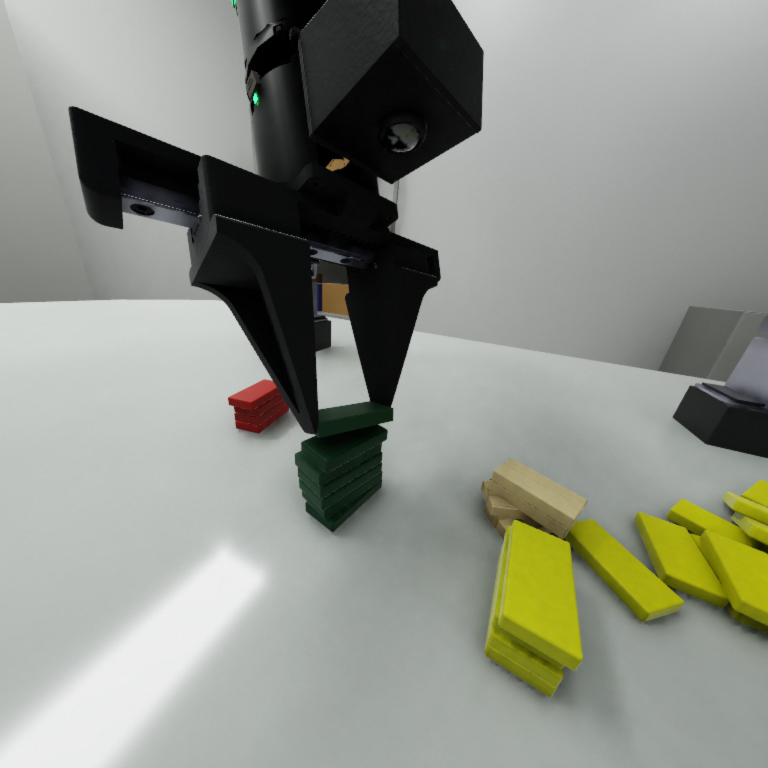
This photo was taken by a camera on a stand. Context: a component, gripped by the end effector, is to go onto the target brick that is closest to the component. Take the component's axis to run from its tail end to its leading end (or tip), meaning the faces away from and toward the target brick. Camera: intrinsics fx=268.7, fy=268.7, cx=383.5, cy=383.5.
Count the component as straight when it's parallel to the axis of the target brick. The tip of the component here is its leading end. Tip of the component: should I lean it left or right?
Left.
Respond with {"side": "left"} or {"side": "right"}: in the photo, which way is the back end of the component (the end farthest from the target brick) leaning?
{"side": "left"}
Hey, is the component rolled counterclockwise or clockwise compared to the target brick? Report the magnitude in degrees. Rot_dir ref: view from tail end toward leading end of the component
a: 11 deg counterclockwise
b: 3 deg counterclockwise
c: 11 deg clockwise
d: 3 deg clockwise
c
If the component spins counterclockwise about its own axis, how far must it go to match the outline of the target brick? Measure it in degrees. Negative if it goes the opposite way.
11
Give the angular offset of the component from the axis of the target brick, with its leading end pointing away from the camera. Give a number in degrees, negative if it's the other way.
-13
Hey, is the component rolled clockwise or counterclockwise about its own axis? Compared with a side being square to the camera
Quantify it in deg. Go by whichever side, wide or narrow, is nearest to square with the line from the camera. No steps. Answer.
30 deg counterclockwise
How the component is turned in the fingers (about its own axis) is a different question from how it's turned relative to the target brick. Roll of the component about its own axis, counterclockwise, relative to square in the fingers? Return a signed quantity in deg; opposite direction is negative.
-6
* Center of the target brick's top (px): (347, 435)
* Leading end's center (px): (348, 423)
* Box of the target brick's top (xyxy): [299, 414, 389, 462]
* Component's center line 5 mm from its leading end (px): (348, 413)
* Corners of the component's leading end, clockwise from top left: (301, 425), (370, 412), (393, 420), (319, 438)
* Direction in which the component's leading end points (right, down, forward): [0.00, 0.99, 0.16]
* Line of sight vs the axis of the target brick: 57 deg
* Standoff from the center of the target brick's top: 7 mm
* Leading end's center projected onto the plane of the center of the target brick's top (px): (348, 435)
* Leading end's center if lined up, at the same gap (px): (347, 423)
